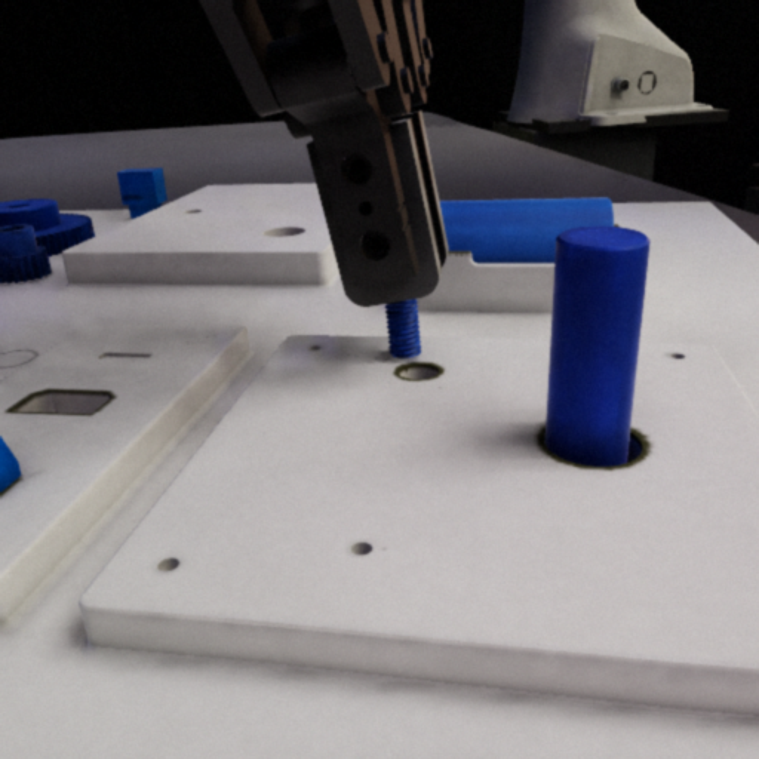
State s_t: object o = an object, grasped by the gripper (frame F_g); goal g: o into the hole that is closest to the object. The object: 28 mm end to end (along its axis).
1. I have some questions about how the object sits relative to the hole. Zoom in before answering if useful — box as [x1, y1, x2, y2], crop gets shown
[350, 270, 500, 420]
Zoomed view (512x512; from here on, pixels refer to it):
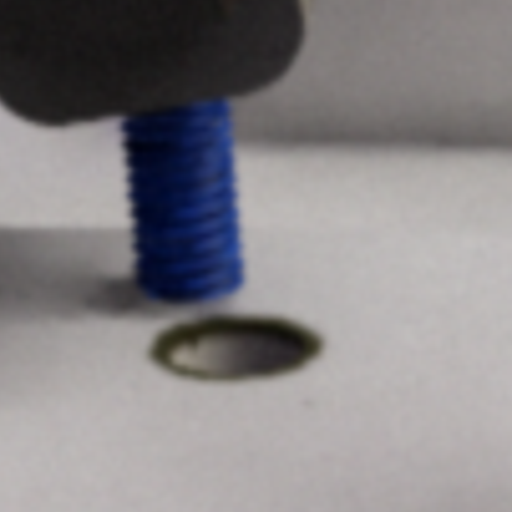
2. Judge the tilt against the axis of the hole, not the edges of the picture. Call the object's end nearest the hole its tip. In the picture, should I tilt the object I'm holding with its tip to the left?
Yes
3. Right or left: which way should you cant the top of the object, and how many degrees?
Right, 4 degrees
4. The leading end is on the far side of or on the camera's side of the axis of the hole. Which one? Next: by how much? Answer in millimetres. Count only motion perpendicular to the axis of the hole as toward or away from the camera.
Far side, 9.8 mm
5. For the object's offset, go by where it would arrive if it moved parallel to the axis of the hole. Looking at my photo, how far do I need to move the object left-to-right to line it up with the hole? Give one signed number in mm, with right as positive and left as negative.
+3.1 mm
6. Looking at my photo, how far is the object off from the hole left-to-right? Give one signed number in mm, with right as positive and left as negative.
-3.1 mm
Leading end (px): (190, 285)
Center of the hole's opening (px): (235, 346)
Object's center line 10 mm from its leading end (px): (177, 157)
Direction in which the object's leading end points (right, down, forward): [0.11, 0.91, 0.41]
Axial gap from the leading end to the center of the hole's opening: 0.8 mm
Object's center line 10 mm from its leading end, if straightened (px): (186, 156)
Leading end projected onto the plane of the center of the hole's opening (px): (191, 295)
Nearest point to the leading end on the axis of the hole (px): (235, 336)
